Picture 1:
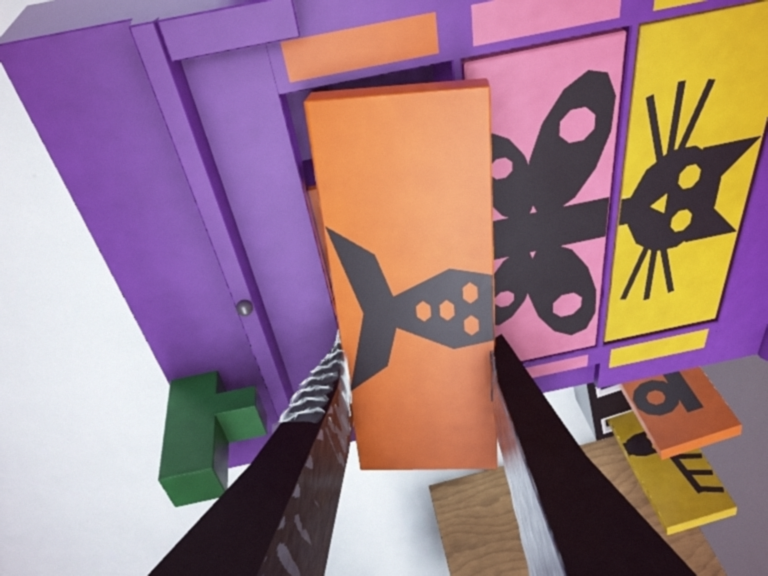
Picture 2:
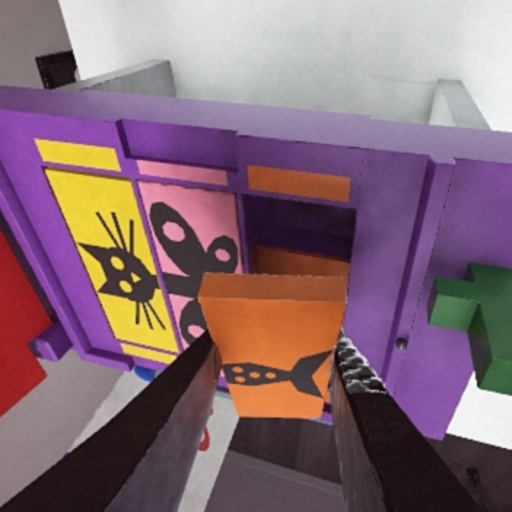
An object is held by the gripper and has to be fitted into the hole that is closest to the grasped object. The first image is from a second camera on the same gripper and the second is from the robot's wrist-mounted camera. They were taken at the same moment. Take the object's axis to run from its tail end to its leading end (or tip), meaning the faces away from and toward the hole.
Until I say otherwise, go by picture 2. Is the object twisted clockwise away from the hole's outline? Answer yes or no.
Yes
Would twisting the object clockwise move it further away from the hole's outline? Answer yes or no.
Yes
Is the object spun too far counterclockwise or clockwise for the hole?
Clockwise
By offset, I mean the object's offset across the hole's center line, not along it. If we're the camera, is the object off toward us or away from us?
away from us
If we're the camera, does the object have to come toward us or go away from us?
toward us
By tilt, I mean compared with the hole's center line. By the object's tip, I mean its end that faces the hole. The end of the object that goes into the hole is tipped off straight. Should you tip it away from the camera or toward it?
away
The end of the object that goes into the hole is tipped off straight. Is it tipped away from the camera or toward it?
toward
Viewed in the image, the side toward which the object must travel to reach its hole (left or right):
Right
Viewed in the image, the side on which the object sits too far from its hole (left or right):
Left
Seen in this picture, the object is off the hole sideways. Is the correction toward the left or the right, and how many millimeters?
Toward the right, 1.3 mm
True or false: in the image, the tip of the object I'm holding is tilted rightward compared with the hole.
False
